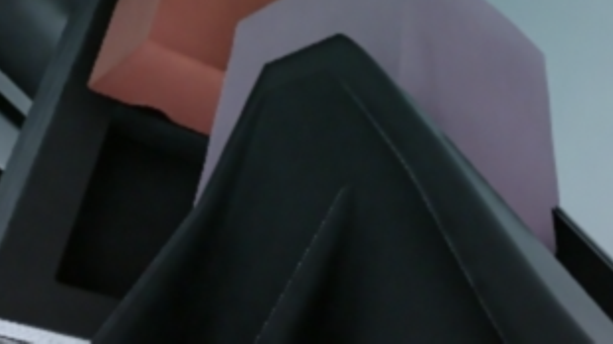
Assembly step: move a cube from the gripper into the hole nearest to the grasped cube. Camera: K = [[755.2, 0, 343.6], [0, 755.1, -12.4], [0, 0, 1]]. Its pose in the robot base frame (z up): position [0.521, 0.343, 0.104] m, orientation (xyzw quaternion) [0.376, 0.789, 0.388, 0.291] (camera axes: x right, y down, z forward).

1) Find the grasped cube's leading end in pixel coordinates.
[299, 164]
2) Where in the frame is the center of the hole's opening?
[172, 214]
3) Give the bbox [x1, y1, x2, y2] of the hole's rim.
[52, 103, 269, 329]
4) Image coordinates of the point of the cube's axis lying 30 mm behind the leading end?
[459, 103]
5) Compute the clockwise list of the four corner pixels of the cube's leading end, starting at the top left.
[234, 21], [379, 121], [366, 314], [185, 227]
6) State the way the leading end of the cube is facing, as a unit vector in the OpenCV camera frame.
[-0.73, 0.40, 0.55]
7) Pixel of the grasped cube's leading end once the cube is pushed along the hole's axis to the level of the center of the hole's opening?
[170, 214]
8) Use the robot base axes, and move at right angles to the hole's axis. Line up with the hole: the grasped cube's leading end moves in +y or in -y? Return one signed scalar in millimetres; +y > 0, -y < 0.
0.5
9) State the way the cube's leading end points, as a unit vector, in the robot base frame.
[0.96, -0.22, 0.16]
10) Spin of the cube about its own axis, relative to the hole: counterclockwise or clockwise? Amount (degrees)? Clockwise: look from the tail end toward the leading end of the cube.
clockwise, 3°
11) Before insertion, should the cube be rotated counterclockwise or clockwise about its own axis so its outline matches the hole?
counterclockwise
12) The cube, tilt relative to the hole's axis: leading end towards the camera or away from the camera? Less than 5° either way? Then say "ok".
towards
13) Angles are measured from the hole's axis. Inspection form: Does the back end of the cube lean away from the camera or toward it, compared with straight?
The back end leans 16° away from the camera.
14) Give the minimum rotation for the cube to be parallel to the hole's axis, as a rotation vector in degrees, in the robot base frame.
[0, 10, 13]
